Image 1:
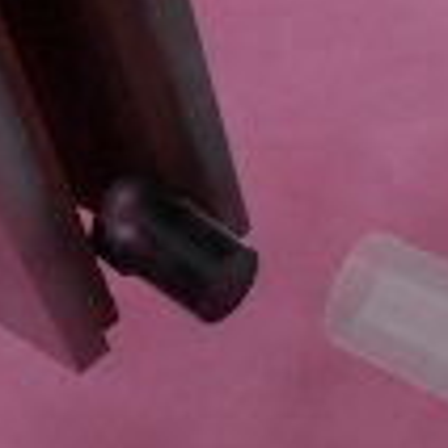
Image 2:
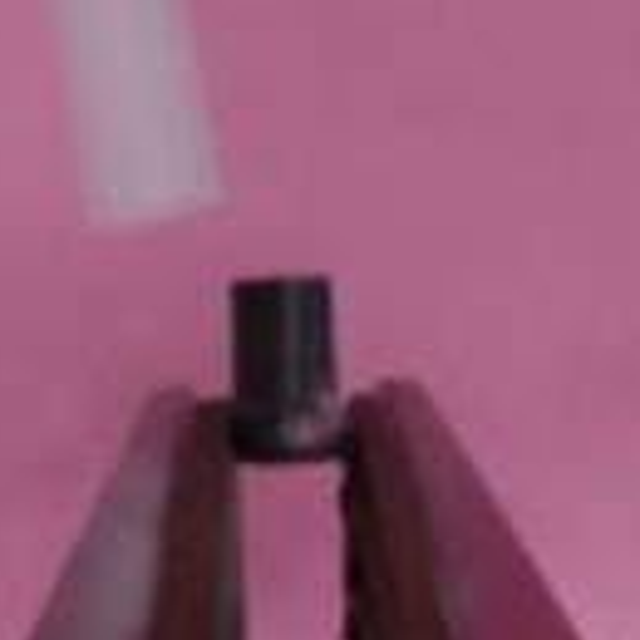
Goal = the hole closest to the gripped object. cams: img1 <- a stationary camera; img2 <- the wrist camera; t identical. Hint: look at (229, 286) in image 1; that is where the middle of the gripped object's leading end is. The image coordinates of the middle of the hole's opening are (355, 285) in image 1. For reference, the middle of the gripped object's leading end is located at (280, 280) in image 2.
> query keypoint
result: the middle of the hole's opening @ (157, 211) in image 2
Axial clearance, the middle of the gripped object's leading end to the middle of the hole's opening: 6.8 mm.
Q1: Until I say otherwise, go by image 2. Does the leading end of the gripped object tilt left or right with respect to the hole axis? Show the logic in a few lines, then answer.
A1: Leading end at (280, 280)
10 mm back along its center line: (287, 429)
If it were straight, that would be at (309, 426)
The difference has a component of 22.6 px left
At about 14.87 px/mm, that's 22.6 / 14.87 = 1.5 mm
Its rear end leans asin(1.5 / 10) = 9° that way, so its leading end points right
Final answer: Right
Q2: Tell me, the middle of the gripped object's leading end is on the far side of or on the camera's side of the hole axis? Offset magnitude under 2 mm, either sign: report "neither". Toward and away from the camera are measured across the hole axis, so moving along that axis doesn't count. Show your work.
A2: Image 2: leading end at (280, 280), hole at (157, 211)
Image 1: leading end at (229, 286), hole at (355, 285)
Let g be the gap along the axis, d the offset away from image 2's camera, and s the offset to the right in image 2
s ≈ 7.2 mm
In image 2 it looks 6.2 mm out along the axis: 0.99 g + 0.14 d - 0.01 s = 6.2
In image 1 it looks 4.3 mm across the axis (down is positive): 0.53 d + 0.85 s = 4.3
Solving: g = 6.8 mm, d = -3.4 mm
Final answer: Camera's side
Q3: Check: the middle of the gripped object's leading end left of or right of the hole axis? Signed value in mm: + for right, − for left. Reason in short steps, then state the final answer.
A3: Leading end at (280, 280), hole at (157, 211)
Gap along the axis ≈ 6.8 mm
Pushed straight in, it lands at (259, 182)
Its miss has a component of 105.8 px right
Scale that way ≈ 14.64 px/mm
Offset = 105.8 / 14.64 = 7.2 mm
Final answer: 7.2
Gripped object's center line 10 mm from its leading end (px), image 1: (137, 222)
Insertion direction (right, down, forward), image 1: [0.77, 0.34, -0.54]
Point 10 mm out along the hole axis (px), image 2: (186, 349)
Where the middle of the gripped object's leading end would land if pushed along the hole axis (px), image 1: (304, 324)
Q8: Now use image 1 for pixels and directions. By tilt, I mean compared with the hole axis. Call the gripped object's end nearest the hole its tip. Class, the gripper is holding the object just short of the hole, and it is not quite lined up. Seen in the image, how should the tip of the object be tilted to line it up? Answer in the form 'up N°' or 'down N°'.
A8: up 8°
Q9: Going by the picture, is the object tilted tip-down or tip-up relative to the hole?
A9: tip-down
